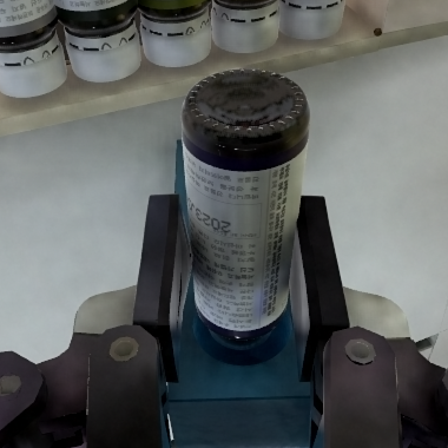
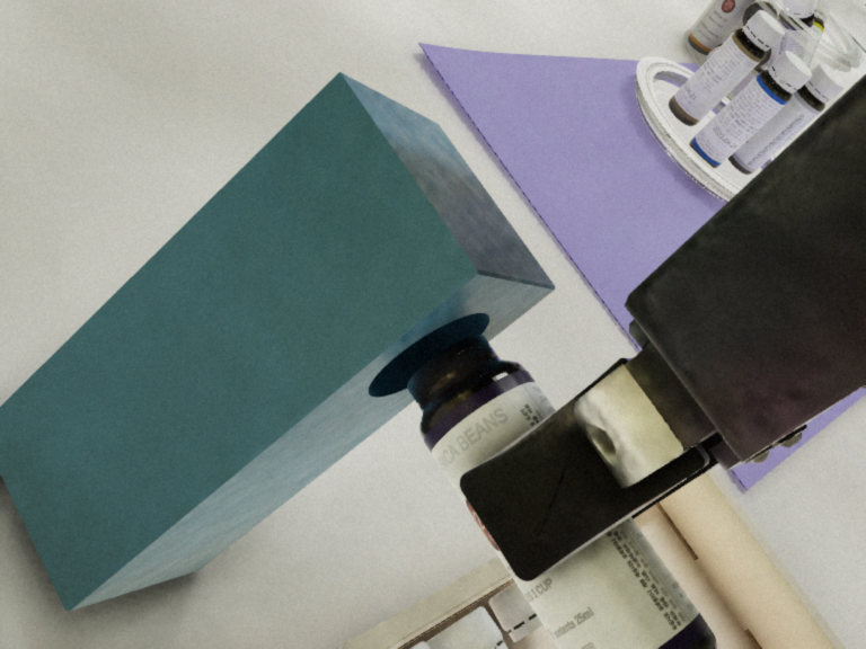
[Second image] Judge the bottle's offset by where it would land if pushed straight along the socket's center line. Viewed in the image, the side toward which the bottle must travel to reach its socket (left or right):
Left

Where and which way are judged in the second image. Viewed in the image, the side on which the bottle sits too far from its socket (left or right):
Right
